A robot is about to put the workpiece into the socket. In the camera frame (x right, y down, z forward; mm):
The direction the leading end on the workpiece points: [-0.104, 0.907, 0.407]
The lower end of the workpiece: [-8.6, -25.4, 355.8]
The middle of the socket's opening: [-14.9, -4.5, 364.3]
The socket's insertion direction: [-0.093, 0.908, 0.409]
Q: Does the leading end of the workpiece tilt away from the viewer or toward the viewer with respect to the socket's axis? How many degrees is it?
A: 0 deg

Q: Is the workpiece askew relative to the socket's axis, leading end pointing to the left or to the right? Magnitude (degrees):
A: Left, 1 deg

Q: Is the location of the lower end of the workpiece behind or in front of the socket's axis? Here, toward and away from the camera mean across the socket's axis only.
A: Behind

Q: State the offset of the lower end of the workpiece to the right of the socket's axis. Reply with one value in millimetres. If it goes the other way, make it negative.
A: +4.1
